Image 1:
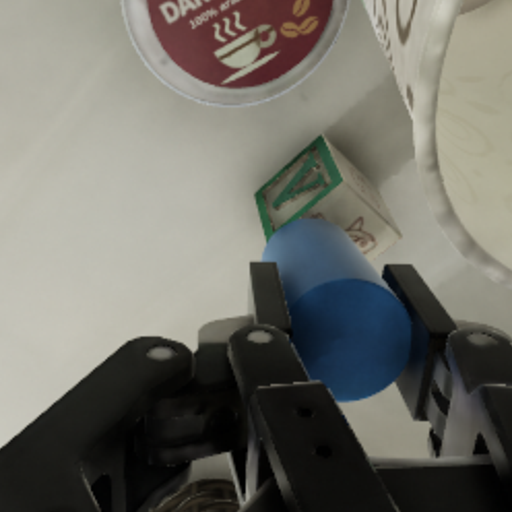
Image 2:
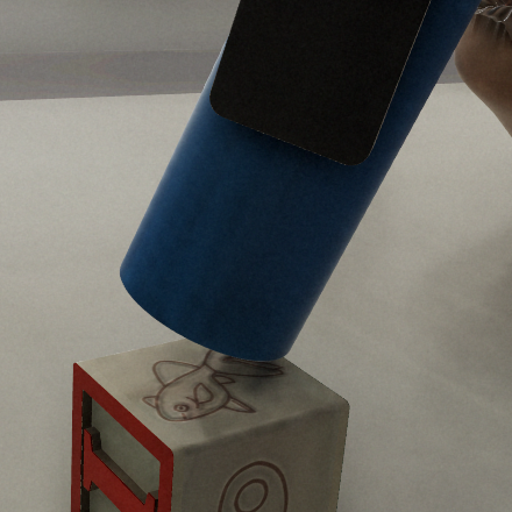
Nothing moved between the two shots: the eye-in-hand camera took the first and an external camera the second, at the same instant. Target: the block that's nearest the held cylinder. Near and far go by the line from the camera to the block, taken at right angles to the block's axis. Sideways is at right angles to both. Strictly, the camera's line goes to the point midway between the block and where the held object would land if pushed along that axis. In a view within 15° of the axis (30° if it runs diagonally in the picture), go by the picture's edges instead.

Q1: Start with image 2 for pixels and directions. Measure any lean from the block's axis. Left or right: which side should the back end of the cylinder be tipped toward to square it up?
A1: Left
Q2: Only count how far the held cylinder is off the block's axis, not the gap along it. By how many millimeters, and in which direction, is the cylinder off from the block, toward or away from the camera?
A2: 9.8 mm away from the camera
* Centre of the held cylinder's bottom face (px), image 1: [308, 265]
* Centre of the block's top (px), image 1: [335, 240]
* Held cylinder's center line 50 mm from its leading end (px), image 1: [338, 325]
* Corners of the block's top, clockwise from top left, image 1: [266, 244], [343, 179], [403, 237], [328, 294]
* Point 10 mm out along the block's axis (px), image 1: [343, 260]
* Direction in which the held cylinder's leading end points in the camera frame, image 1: [0.02, -0.32, 0.95]
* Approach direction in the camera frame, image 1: [-0.07, -0.64, 0.76]
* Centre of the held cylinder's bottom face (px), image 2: [205, 308]
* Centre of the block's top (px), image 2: [208, 380]
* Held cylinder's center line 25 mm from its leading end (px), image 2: [278, 166]
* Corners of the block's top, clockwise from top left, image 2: [71, 359], [236, 324], [352, 402], [173, 451]
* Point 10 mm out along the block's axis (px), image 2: [213, 318]
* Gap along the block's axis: 7.3 mm
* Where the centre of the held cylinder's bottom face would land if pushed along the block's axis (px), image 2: [202, 351]
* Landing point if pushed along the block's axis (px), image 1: [304, 250]
